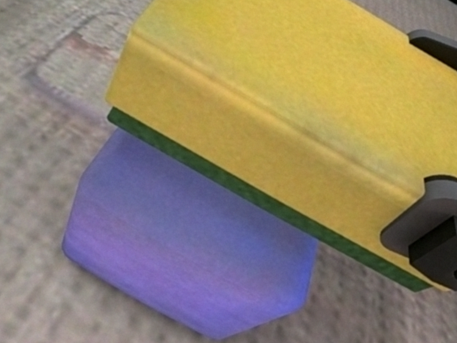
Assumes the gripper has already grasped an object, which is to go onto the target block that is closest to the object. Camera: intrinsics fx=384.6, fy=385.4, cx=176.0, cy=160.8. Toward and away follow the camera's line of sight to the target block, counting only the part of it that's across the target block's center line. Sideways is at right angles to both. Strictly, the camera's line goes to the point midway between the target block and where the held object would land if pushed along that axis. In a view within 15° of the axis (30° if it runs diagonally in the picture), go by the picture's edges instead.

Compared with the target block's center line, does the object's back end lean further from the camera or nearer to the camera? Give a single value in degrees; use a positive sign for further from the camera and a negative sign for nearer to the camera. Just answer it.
-1
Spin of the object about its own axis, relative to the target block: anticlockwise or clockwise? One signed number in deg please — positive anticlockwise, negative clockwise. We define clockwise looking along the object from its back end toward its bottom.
2
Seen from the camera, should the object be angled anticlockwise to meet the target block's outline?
No
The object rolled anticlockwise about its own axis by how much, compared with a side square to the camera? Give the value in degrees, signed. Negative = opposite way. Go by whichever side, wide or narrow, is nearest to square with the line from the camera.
17
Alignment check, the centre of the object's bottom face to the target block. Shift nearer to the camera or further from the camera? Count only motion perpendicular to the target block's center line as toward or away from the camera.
Nearer
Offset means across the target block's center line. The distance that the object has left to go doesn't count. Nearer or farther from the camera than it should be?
farther
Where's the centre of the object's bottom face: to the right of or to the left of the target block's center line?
Right
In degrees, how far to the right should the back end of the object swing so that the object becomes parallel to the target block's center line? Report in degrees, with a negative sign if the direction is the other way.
-1
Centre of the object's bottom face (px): [283, 129]
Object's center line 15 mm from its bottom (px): [312, 98]
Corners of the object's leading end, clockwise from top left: [186, 7], [408, 136], [417, 297], [100, 119]
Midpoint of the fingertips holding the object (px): [404, 122]
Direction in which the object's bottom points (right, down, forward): [-0.34, 0.54, 0.76]
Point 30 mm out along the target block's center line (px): [282, 94]
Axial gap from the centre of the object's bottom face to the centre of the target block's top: 10.3 mm
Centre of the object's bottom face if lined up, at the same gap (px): [245, 140]
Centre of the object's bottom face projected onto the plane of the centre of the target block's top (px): [267, 148]
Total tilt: 1 degree
